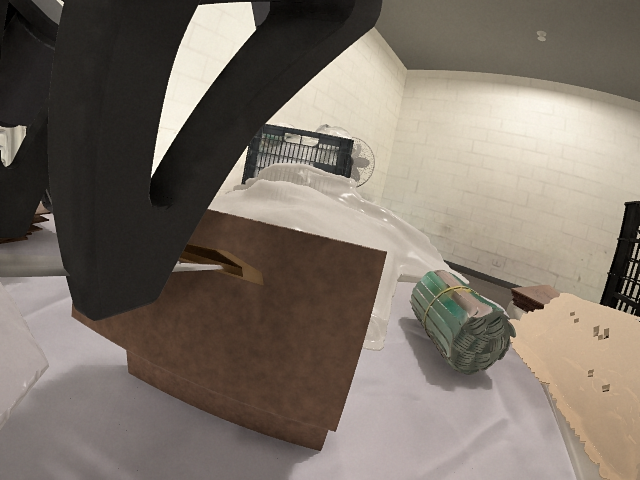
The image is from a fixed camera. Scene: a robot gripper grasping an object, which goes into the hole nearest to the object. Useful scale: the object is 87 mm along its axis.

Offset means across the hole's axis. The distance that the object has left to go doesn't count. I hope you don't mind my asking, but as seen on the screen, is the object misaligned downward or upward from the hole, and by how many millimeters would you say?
Downward, 5 mm

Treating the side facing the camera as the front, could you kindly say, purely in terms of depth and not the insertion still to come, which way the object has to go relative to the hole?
Toward the front

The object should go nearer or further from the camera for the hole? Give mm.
Nearer, 1 mm.

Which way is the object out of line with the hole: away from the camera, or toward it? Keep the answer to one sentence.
It is out of line away from the camera.
